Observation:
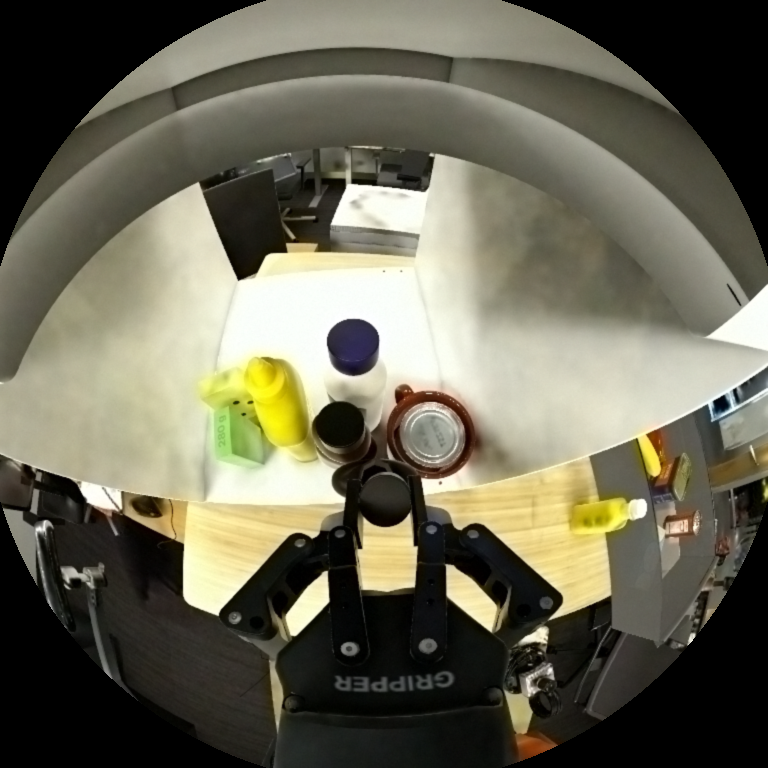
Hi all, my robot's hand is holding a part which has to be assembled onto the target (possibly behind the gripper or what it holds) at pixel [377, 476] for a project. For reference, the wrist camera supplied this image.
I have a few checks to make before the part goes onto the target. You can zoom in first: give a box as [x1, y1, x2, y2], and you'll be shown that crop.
[290, 430, 440, 580]
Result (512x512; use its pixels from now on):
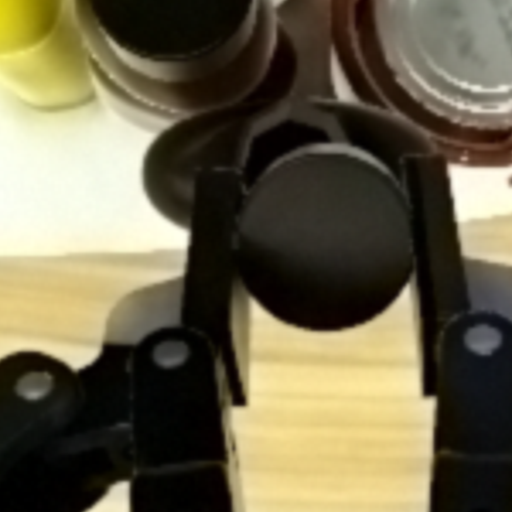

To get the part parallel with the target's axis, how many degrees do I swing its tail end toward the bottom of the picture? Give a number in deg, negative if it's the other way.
-9

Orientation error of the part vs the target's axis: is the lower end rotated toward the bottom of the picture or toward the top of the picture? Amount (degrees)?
9° up

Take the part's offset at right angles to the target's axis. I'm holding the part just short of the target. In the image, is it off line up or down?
down

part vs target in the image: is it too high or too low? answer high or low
low

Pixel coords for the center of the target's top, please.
[298, 157]

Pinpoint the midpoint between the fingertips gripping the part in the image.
[325, 198]

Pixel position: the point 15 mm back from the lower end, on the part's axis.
[325, 232]

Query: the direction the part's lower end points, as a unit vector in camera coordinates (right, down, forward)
[0.02, 0.29, 0.96]

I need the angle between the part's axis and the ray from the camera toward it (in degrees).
6

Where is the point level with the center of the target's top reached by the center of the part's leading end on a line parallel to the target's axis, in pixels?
[324, 224]

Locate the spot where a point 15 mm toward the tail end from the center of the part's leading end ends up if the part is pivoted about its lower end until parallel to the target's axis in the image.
[333, 219]

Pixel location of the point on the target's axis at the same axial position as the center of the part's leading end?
[299, 154]

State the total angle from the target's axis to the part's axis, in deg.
10
